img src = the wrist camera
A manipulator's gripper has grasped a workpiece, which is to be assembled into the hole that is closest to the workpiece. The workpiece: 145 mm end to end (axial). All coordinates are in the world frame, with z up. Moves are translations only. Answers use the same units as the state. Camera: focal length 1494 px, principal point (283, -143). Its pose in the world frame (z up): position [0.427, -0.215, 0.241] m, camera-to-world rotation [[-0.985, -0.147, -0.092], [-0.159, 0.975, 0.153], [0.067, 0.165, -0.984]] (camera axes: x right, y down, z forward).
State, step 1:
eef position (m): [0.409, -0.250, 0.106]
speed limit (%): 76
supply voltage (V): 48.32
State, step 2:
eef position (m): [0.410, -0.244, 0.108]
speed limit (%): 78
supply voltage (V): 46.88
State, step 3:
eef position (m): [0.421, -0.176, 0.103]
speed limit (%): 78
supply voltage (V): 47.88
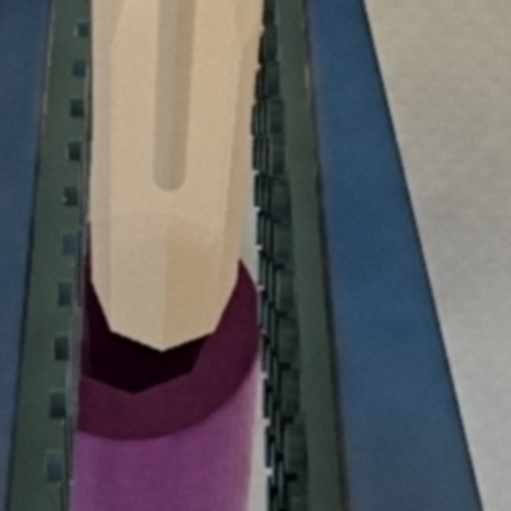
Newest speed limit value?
78%

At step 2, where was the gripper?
[0.410, -0.244, 0.108]

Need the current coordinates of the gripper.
[0.421, -0.176, 0.103]

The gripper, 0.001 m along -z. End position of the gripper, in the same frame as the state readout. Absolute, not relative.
[0.421, -0.176, 0.102]
